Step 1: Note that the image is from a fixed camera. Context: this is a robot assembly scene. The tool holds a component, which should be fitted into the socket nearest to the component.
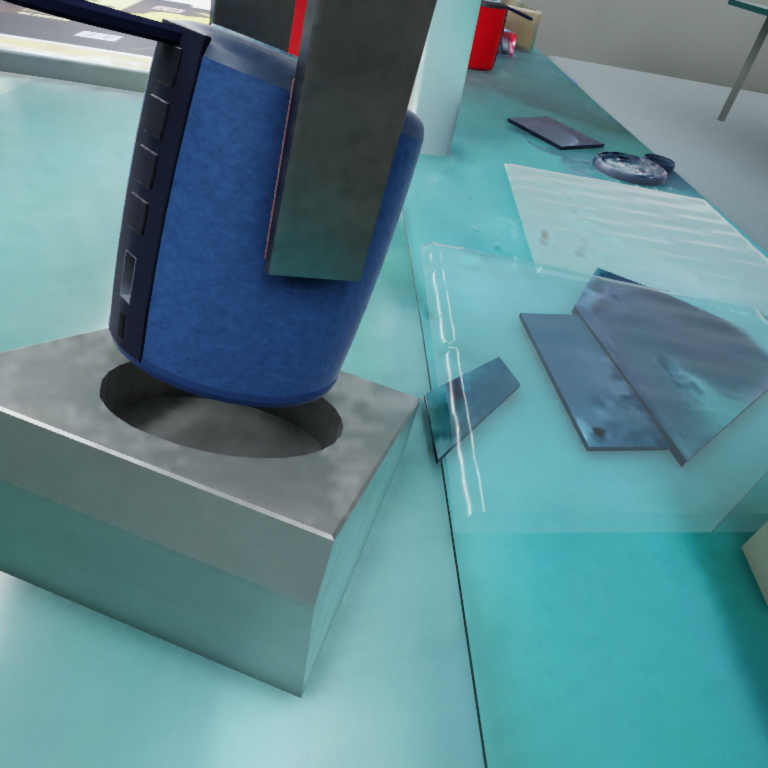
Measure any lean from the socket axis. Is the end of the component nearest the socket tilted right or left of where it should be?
left
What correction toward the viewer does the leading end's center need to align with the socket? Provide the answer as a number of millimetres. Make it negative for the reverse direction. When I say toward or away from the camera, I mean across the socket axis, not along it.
10.8
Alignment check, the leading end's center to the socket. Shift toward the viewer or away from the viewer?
toward
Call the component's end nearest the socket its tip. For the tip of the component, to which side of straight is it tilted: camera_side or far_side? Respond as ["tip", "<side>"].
["tip", "far_side"]
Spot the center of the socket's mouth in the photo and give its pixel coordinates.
[228, 400]
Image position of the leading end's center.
[229, 348]
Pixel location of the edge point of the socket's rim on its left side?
[102, 375]
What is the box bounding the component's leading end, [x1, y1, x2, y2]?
[108, 298, 334, 410]
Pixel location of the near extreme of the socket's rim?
[218, 454]
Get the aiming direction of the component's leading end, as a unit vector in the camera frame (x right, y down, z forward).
[-0.34, 0.85, 0.40]
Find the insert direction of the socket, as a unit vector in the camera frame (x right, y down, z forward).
[-0.27, 0.91, 0.30]
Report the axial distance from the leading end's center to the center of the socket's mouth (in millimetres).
14.0
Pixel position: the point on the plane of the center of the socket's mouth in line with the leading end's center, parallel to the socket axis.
[221, 386]
